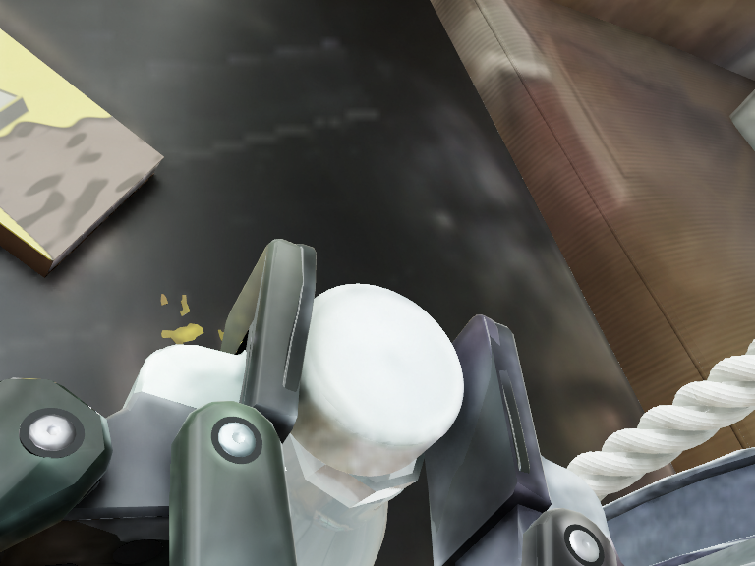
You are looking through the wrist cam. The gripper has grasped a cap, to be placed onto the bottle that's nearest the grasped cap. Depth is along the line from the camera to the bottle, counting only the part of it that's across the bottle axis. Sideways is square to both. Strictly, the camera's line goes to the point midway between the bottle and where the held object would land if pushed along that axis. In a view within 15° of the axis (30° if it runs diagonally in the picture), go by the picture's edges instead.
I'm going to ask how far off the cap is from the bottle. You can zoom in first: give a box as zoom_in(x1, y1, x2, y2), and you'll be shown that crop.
zoom_in(180, 220, 490, 530)
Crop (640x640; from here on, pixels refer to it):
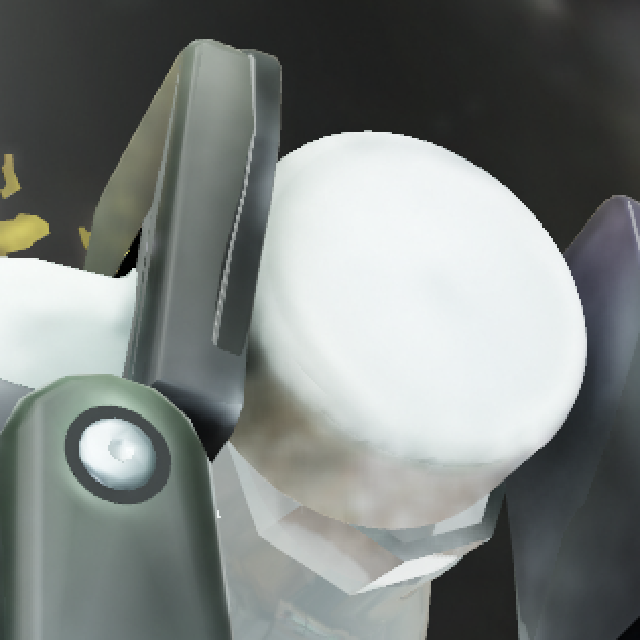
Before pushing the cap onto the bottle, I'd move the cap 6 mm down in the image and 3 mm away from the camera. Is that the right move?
Not yet. Swing the cap's rear end 6° down in the image and 5° away from the camera, pivoting on its leading end. Then make that move, and guide it straight on.
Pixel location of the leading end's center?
[360, 356]
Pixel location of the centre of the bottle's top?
[399, 419]
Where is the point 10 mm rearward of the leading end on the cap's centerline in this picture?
[414, 295]
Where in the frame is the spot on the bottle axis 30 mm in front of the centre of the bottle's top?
[632, 250]
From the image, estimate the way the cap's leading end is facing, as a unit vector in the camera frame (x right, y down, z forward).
[-0.43, 0.57, 0.70]
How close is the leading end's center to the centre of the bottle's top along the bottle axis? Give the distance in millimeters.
4 mm
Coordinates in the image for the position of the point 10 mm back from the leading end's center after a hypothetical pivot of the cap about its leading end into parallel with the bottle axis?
[429, 301]
